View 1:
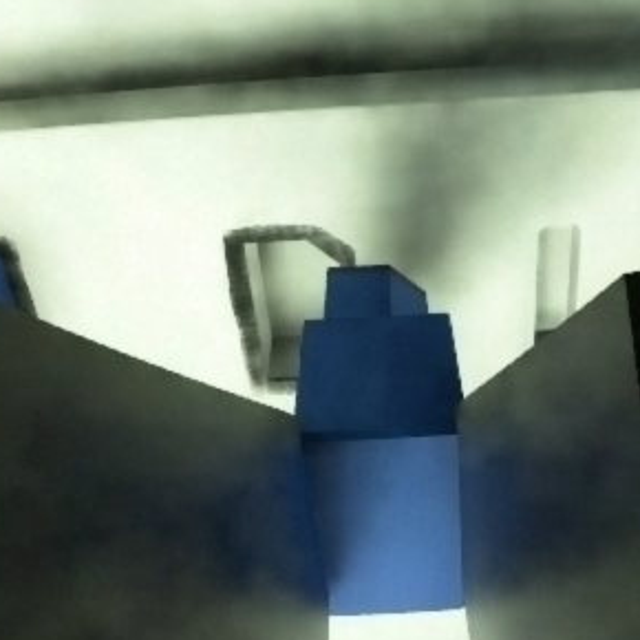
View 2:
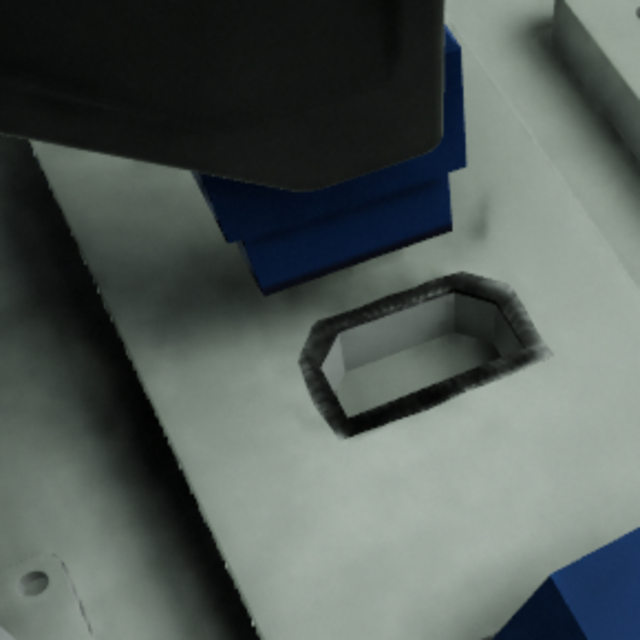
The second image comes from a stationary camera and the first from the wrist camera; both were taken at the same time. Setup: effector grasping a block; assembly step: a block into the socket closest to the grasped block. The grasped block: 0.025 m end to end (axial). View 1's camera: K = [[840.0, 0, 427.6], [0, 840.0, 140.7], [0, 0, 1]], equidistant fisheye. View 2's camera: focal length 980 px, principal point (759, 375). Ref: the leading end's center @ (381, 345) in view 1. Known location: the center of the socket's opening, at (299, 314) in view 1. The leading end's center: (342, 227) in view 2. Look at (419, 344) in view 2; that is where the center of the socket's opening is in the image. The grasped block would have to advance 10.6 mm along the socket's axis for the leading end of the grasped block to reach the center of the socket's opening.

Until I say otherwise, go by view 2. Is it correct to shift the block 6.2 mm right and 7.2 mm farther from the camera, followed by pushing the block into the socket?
No. That move goes the wrong way. Tilt the block's back end 3.0° right and 2.0° farther from the camera, pivoting on its leading end. Move the block 6.2 mm right and 7.2 mm closer to the camera. Then slide it straight in.
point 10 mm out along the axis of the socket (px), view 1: (295, 372)
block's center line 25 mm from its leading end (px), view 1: (388, 535)
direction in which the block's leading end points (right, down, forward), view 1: [-0.07, -0.36, 0.93]
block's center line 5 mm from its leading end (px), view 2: (335, 194)
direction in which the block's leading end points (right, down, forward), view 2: [-0.22, 0.48, 0.85]
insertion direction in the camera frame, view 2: [-0.26, 0.51, 0.82]
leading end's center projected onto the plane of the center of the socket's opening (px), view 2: (351, 291)
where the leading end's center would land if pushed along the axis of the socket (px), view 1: (377, 284)
